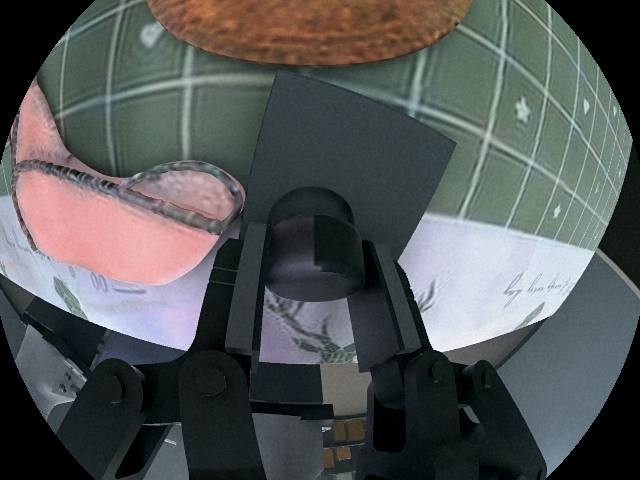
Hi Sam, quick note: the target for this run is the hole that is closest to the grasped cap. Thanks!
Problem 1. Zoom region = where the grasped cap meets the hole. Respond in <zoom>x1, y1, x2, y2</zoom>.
<zoom>200, 150, 360, 310</zoom>
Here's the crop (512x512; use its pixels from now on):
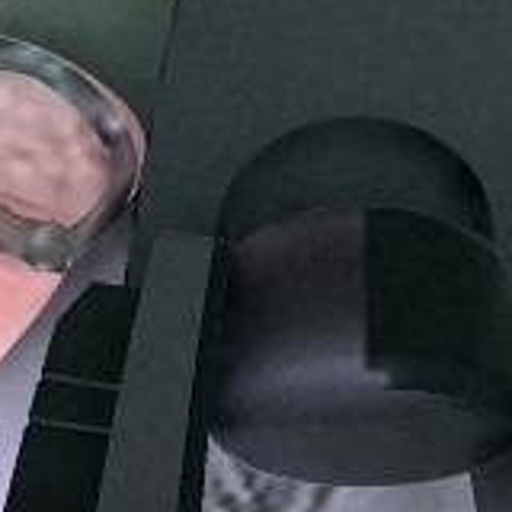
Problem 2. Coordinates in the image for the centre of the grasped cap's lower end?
[365, 285]
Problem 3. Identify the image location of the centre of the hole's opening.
[355, 251]
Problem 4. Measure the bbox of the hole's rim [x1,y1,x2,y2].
[214, 115, 494, 363]
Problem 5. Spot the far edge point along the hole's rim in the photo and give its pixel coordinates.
[366, 362]
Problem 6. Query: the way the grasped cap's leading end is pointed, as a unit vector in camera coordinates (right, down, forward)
[-0.02, -0.85, 0.52]
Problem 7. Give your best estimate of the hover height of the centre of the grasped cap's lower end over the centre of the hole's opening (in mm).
6.6 mm
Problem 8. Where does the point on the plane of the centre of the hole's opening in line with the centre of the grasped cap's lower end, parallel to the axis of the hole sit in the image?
[362, 253]
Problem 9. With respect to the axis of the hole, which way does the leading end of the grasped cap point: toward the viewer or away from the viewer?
toward
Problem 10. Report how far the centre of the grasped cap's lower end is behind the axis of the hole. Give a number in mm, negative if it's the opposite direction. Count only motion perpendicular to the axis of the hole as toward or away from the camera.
0.3
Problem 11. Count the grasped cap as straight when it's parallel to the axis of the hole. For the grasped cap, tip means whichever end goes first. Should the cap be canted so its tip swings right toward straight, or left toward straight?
Left
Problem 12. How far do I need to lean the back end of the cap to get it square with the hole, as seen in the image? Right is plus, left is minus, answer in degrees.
5°
